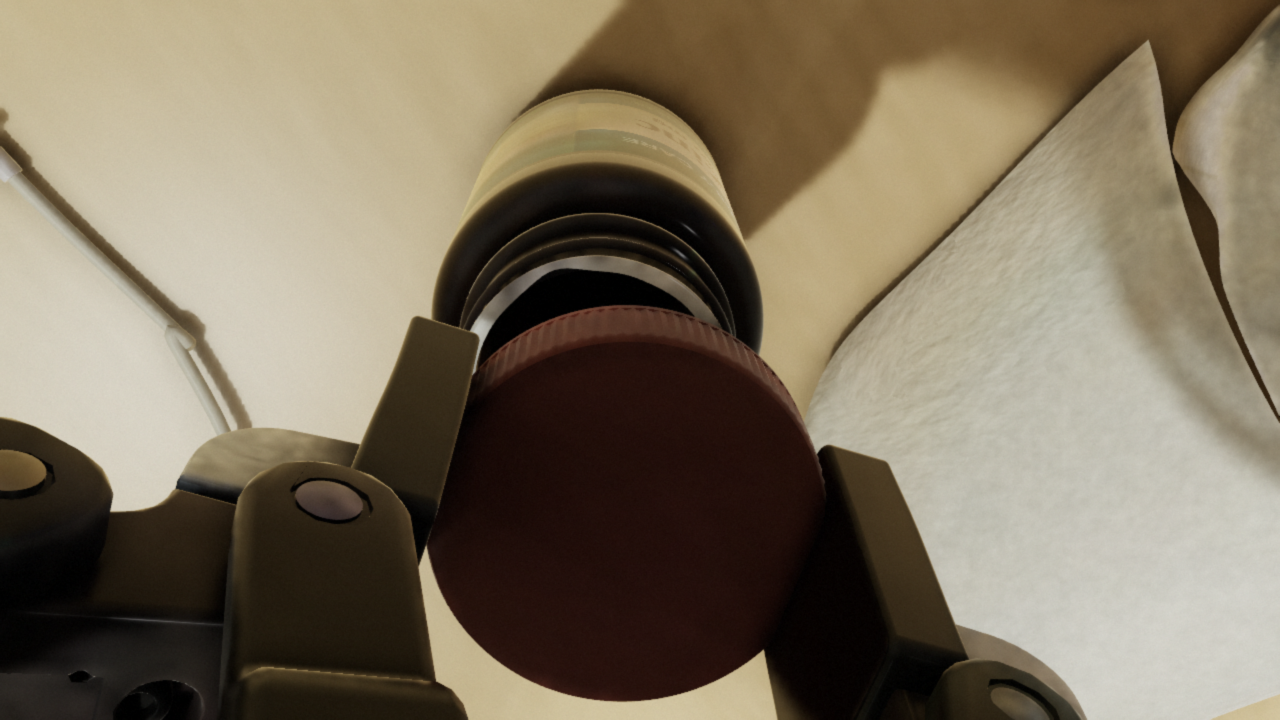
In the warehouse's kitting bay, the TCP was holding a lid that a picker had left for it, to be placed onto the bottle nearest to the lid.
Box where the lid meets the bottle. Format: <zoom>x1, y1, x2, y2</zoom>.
<zoom>230, 50, 900, 720</zoom>
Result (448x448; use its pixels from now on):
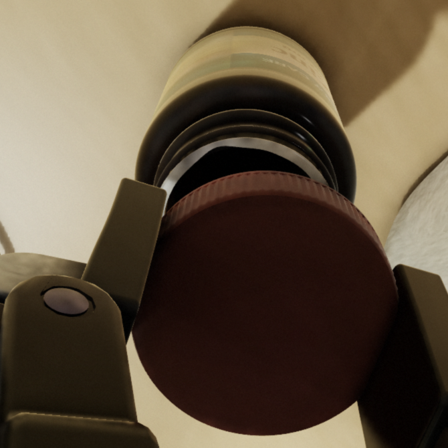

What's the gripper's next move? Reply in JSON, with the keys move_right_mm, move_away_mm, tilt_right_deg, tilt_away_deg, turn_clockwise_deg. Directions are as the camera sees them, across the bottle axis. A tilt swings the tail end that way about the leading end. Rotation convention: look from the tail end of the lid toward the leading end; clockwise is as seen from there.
{"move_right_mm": -3.1, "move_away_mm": -1.4, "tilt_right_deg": -1, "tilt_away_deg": 3, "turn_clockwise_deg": 0}

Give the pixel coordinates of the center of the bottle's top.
(245, 227)

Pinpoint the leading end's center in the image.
(263, 291)

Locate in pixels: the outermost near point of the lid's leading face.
(262, 170)

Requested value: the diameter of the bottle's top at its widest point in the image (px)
186

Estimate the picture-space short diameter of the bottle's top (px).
171

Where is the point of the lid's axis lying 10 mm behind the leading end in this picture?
(265, 319)

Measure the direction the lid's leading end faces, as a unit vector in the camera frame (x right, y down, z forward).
[-0.05, -0.32, 0.95]

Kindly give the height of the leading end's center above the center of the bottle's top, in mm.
23

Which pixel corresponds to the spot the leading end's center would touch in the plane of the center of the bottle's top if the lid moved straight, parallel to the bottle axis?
(261, 234)

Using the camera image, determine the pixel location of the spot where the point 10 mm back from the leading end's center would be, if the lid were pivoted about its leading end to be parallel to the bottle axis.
(264, 322)
